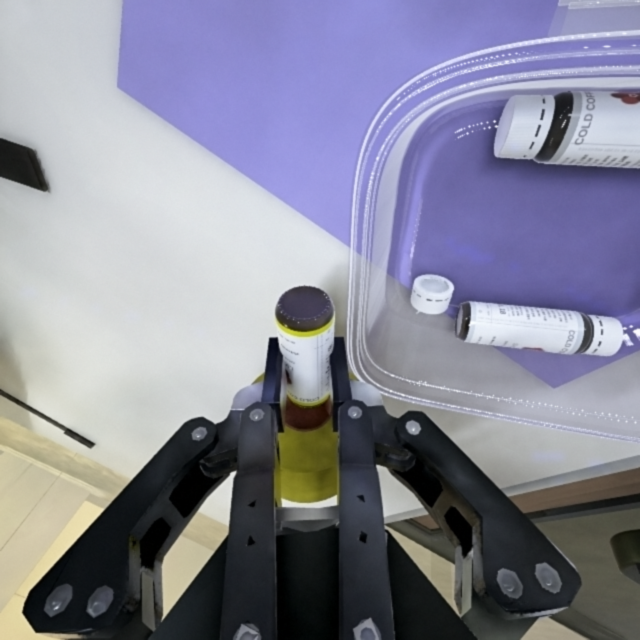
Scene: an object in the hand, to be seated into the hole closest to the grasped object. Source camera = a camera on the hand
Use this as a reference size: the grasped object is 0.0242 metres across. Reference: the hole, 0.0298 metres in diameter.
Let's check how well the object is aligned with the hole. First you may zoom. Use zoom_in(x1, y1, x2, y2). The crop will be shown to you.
zoom_in(200, 250, 440, 490)
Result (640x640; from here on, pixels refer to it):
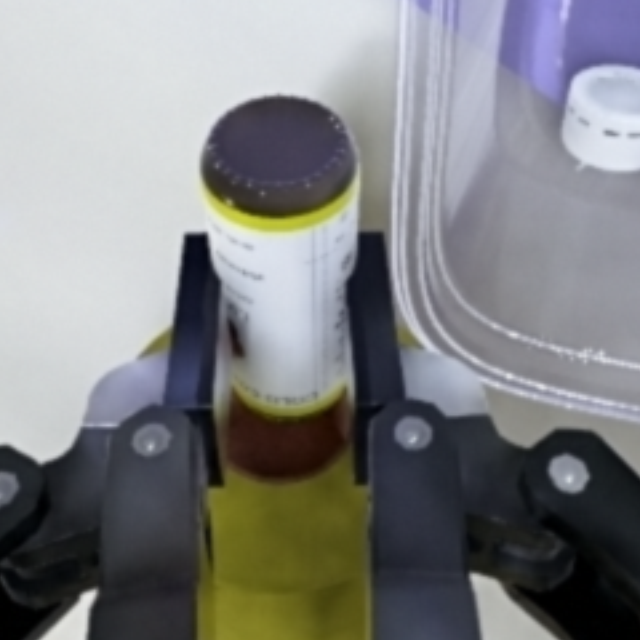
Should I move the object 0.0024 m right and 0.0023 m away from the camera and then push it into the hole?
No. That move goes the wrong way. Swing the object's rear end 6° away from the camera, pivoting on its leading end. Shift the object 0.0024 m left and 0.0023 m away from the camera. Then guide it straight in.
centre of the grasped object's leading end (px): (291, 389)
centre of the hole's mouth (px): (281, 416)
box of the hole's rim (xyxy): [212, 361, 350, 478]
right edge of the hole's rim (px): (350, 411)
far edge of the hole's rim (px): (279, 361)
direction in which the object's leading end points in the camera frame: [0.00, 0.69, 0.72]
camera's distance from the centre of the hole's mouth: 19.2 cm
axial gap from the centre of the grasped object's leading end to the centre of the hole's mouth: 0.0121 m
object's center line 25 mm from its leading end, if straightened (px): (288, 307)
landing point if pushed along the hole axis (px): (293, 424)
